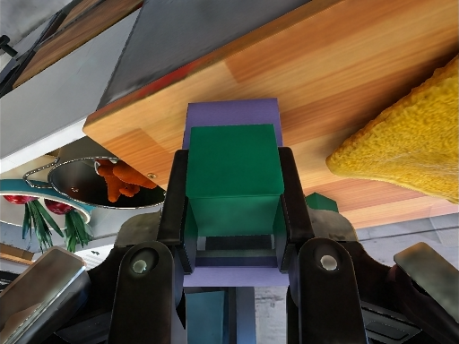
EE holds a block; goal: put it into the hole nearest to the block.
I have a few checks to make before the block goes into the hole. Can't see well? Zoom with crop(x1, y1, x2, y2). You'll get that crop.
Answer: crop(170, 130, 320, 280)
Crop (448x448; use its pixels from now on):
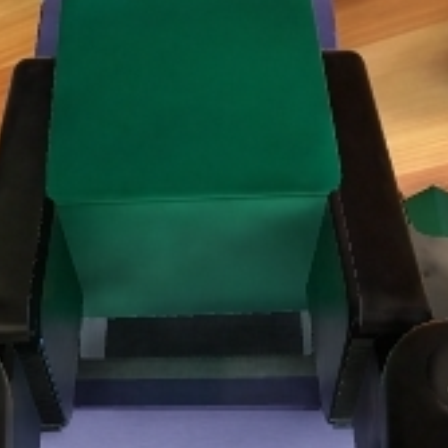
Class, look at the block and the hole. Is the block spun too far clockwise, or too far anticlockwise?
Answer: anticlockwise
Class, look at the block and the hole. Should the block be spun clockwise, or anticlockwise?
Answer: clockwise
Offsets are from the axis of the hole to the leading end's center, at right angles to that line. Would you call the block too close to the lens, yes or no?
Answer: No
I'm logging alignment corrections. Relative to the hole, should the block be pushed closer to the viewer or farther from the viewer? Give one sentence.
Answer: It should be pushed closer to the viewer.
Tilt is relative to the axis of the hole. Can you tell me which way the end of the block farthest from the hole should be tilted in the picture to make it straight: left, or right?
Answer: Left
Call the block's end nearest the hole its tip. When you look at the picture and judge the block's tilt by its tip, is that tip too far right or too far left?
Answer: The tip is too far left.
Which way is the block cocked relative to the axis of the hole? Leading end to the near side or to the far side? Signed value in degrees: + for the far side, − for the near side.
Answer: -1.1
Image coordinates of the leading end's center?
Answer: (193, 215)
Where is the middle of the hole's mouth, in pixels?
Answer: (194, 250)
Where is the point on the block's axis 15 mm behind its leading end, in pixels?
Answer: (191, 153)
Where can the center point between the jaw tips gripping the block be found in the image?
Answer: (191, 98)
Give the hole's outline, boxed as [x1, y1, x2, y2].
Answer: [79, 155, 313, 358]
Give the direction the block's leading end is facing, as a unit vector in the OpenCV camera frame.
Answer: [0.03, 0.58, 0.81]
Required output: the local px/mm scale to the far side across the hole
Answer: 6.6
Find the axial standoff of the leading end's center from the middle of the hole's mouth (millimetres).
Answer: 4.2
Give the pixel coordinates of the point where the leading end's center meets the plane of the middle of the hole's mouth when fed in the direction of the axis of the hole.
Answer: (195, 229)
